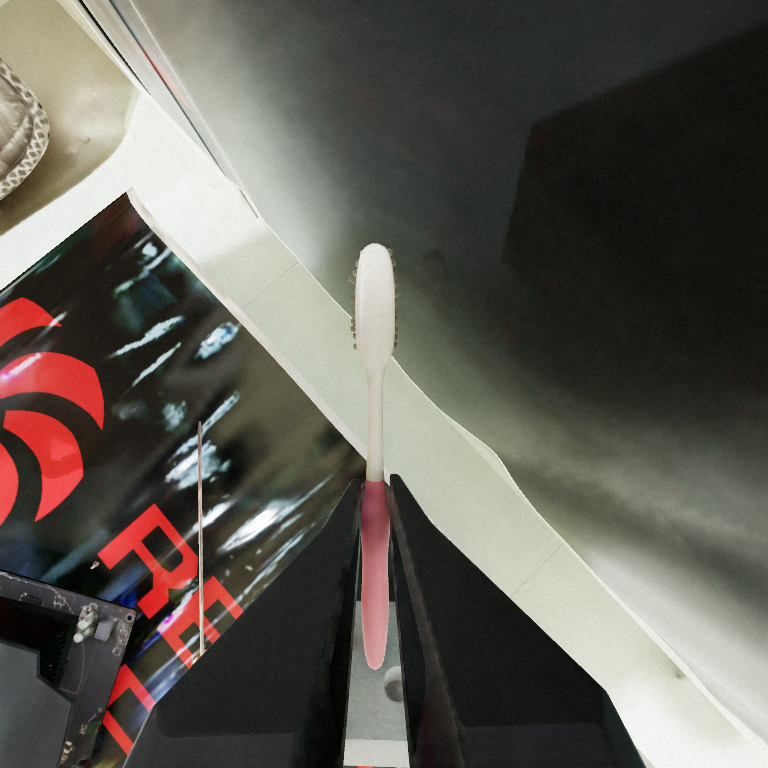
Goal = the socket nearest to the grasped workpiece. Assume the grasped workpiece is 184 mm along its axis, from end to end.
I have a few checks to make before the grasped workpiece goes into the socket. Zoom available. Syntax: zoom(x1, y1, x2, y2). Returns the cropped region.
zoom(300, 610, 430, 740)
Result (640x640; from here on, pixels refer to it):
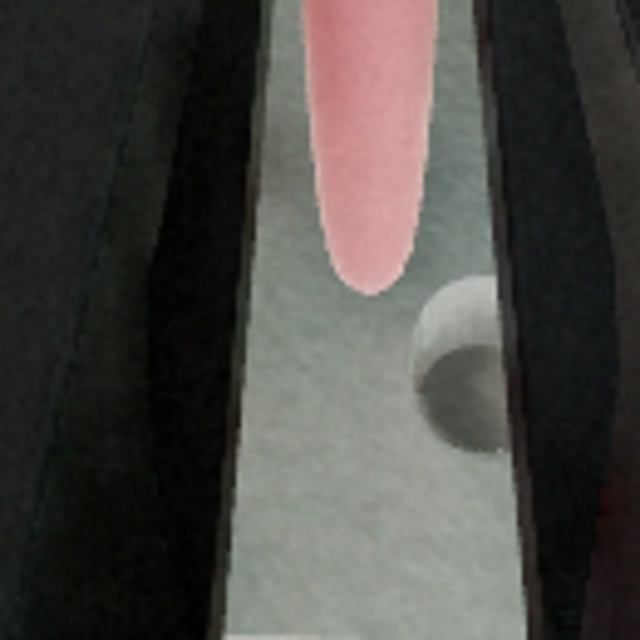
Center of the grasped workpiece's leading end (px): [369, 278]
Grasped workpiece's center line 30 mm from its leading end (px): [369, 78]
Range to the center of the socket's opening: 20.1 cm
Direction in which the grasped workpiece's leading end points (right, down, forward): [-0.01, 0.94, 0.35]
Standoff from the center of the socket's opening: 7.4 mm
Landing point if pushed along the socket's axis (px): [370, 324]
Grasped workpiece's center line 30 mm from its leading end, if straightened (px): [366, 71]
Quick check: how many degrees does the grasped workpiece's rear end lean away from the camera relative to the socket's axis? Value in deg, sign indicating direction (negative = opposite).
-1
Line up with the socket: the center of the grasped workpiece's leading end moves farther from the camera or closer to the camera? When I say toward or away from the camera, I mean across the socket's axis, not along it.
Closer
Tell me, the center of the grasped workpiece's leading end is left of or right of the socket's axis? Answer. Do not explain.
Left
